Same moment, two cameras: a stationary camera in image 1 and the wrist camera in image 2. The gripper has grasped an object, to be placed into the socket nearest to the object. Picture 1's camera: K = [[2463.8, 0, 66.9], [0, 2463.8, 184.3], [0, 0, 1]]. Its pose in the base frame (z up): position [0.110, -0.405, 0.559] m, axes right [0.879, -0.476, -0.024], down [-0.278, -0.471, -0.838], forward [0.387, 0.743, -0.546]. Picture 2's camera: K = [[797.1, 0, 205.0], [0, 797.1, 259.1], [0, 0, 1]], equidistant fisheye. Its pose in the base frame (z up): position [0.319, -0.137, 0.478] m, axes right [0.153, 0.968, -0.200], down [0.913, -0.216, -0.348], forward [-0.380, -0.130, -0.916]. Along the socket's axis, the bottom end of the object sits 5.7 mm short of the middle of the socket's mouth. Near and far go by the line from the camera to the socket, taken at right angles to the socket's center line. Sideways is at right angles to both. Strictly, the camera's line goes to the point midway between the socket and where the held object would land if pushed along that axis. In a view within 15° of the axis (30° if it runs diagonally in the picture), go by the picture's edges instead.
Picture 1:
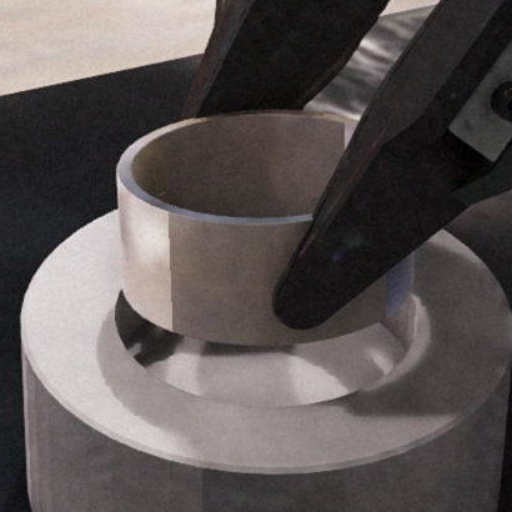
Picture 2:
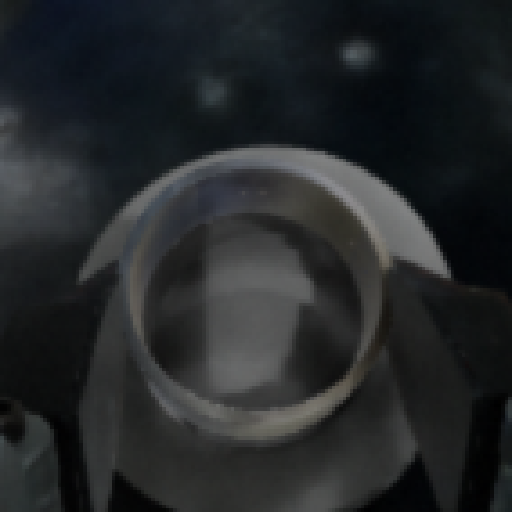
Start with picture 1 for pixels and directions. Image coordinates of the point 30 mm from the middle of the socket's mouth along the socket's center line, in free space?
(269, 146)
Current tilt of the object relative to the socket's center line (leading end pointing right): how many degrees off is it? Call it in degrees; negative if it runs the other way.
2
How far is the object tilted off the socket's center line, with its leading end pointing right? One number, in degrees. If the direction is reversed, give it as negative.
2
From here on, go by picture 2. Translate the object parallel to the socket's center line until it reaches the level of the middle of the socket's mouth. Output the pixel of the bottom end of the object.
(257, 325)
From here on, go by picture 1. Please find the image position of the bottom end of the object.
(267, 281)
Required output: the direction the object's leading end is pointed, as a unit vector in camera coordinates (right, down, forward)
[0.05, 0.92, 0.39]
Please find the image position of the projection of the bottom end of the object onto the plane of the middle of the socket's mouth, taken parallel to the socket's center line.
(266, 311)
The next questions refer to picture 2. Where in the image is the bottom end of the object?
(252, 316)
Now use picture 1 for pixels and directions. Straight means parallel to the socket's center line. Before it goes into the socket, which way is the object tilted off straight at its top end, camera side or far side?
Far side
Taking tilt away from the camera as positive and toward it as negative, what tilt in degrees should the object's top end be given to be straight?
-10°
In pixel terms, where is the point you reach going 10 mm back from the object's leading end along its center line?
(265, 220)
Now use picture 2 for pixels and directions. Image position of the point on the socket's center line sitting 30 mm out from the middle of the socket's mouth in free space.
(227, 269)
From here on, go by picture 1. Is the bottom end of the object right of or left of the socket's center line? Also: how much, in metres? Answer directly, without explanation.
0.000 m
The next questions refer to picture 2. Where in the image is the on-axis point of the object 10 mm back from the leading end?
(254, 300)
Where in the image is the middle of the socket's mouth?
(255, 323)
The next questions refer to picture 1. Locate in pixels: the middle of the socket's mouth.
(265, 312)
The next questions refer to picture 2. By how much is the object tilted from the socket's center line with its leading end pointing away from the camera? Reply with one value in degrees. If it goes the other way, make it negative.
6
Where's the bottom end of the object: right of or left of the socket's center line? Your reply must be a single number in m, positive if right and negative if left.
0.000
